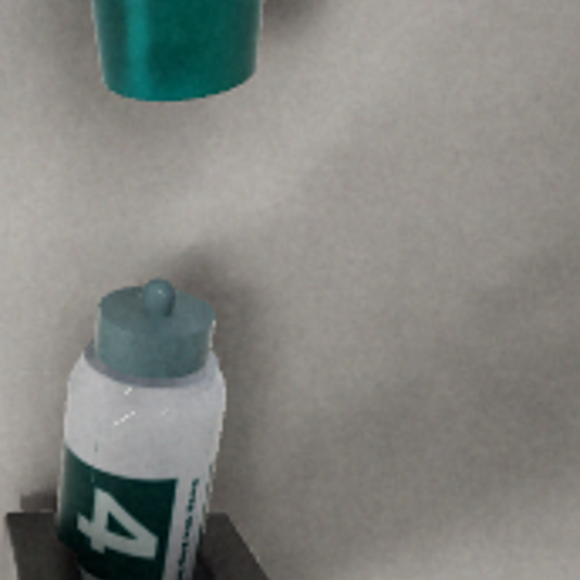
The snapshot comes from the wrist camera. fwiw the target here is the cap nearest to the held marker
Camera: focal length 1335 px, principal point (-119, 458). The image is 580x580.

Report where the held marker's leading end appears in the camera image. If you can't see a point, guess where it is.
(160, 279)
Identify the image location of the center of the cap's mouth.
(178, 72)
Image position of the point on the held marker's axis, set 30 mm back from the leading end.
(130, 510)
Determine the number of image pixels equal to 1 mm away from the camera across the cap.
3.8
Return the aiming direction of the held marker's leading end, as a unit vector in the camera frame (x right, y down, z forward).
[0.01, -0.85, -0.53]
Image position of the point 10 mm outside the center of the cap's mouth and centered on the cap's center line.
(181, 169)
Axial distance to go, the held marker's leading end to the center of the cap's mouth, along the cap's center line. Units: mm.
22.6 mm
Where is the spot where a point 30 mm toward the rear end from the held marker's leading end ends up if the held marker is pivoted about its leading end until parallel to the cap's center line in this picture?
(168, 500)
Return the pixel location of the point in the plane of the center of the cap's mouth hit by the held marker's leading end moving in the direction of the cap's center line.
(153, 74)
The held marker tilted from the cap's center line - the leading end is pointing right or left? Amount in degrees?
Right, 8 deg
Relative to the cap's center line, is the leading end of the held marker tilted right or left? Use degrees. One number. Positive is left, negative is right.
-8
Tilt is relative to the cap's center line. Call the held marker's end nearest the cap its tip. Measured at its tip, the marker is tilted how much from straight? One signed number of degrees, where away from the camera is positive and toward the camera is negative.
+5°
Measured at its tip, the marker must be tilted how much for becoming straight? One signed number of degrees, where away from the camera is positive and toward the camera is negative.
-5°
